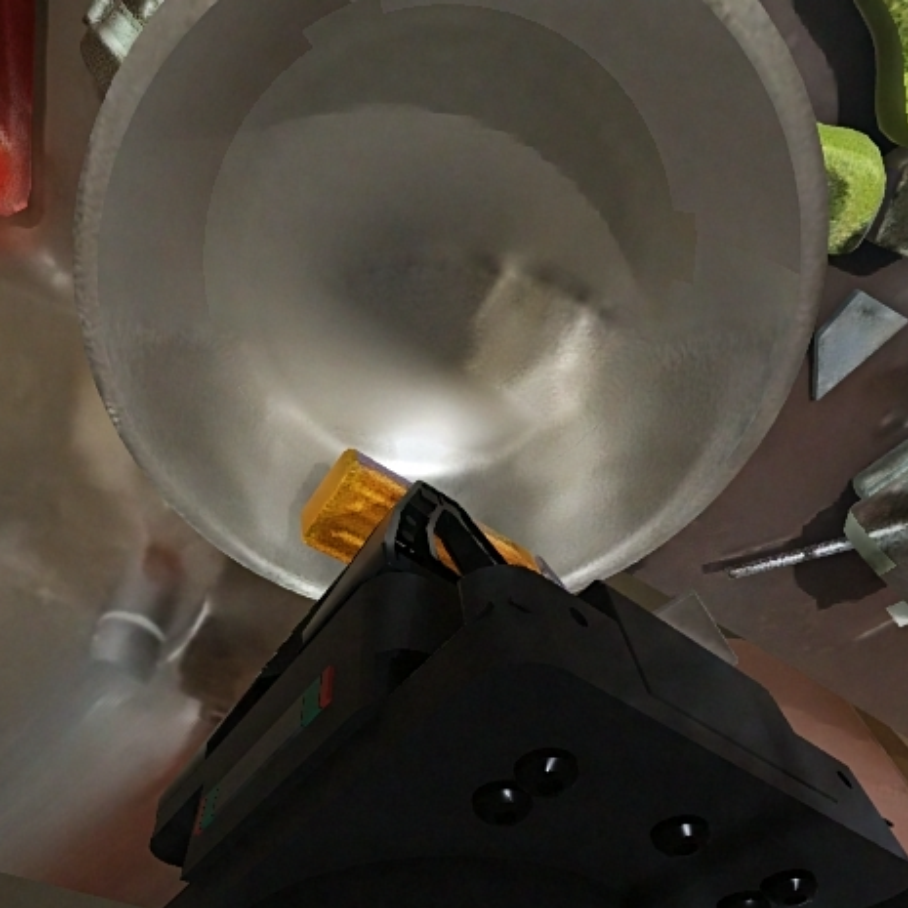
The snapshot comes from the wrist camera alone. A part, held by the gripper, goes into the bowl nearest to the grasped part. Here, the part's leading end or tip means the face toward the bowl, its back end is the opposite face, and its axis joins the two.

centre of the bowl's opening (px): [438, 375]
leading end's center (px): [449, 550]
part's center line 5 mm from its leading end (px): [453, 561]
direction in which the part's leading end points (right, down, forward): [-0.14, -0.61, 0.78]
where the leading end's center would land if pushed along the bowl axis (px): [447, 523]

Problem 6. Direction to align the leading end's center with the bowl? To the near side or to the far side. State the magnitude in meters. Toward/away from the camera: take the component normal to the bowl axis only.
near side, 0.0452 m

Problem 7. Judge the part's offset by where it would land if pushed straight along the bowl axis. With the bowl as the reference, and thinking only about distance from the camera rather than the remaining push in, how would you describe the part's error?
Further from the camera than the target

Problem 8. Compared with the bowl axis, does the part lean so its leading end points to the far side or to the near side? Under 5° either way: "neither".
neither

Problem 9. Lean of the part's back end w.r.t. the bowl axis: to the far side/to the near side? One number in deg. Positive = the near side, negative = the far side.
1
